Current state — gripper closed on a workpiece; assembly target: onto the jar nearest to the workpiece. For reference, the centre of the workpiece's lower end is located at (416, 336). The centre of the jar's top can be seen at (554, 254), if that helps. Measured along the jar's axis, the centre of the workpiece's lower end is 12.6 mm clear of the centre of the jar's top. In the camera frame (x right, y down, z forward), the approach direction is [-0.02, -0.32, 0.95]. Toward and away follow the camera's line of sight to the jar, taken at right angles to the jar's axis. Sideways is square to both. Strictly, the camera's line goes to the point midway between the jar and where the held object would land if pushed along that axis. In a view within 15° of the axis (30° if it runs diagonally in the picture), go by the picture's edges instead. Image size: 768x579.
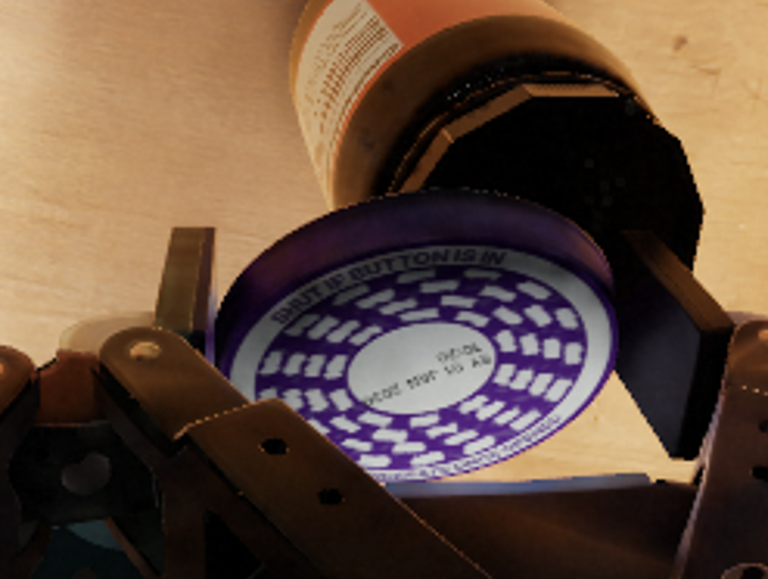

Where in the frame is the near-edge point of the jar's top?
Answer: (482, 118)
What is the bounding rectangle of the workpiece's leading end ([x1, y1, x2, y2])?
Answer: [213, 186, 612, 447]
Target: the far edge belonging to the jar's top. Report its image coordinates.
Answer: (612, 370)
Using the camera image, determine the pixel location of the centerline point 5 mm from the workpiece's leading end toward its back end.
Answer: (420, 360)
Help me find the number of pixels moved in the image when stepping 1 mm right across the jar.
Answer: 5.6
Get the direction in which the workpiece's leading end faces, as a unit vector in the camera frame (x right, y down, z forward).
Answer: [0.02, -0.63, 0.78]
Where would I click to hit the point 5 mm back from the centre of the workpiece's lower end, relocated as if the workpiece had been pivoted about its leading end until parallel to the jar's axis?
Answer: (423, 352)
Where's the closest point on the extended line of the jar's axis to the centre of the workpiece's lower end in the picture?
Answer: (579, 287)
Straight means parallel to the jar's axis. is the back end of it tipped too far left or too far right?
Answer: left
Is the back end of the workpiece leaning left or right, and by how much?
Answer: Left, 13°
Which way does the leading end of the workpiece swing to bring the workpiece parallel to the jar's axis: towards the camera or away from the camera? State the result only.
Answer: Away
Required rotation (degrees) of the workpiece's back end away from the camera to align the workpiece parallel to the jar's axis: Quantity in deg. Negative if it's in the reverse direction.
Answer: -16
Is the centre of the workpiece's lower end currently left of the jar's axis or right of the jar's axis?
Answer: Left
